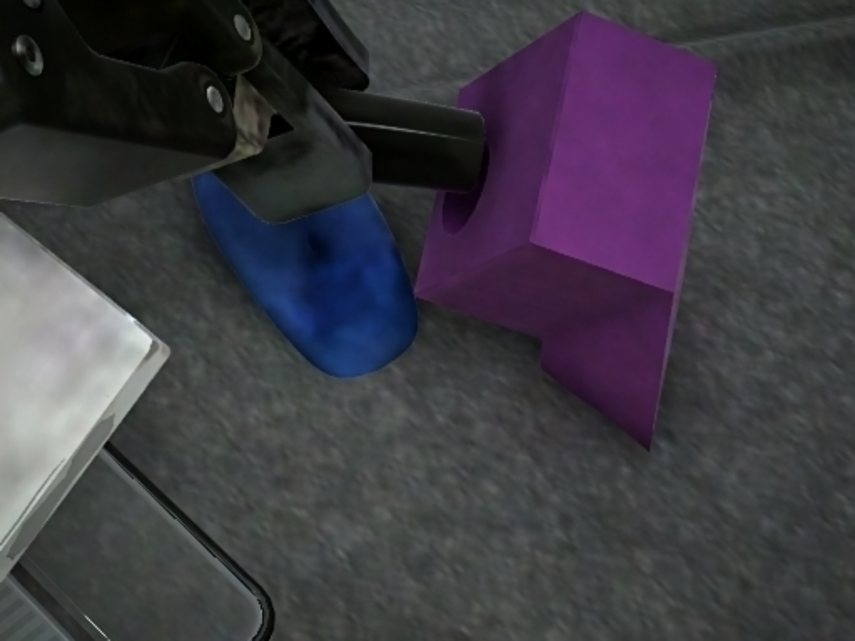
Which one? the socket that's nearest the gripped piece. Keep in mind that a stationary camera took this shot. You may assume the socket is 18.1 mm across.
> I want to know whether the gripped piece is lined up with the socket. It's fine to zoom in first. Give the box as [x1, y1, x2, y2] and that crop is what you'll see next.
[290, 10, 590, 310]
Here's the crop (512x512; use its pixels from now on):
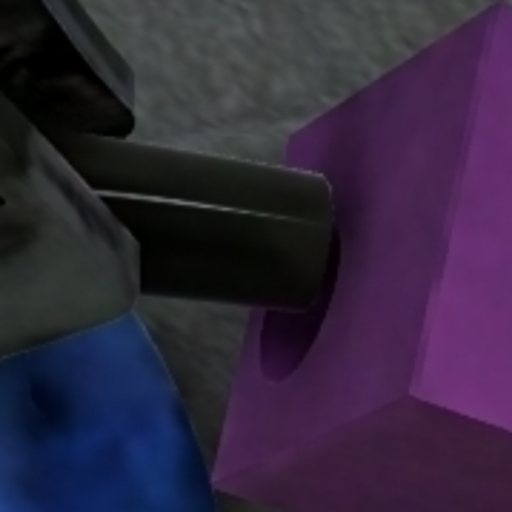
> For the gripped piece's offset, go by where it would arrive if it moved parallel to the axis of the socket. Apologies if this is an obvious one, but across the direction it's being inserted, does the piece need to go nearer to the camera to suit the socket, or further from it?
further
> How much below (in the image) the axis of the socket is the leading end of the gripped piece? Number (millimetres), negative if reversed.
-6.0
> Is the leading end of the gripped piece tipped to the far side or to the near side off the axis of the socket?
Near side
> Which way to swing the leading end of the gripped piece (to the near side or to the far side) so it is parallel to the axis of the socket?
Far side
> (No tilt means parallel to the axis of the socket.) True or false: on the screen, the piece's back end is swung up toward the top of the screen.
False
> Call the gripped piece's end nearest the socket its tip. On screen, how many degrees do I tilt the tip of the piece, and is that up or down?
11°, down
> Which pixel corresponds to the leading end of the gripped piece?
[313, 243]
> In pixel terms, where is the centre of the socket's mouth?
[299, 300]
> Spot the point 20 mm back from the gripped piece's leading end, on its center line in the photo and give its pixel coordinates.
[122, 216]
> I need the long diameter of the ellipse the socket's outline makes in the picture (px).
175 px
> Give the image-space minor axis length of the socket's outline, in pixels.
59 px
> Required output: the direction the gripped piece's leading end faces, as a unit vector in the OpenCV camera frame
[0.97, 0.12, 0.23]
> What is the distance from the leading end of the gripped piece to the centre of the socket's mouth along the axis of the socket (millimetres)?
1.5 mm
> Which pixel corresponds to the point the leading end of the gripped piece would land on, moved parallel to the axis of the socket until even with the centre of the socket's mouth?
[326, 248]
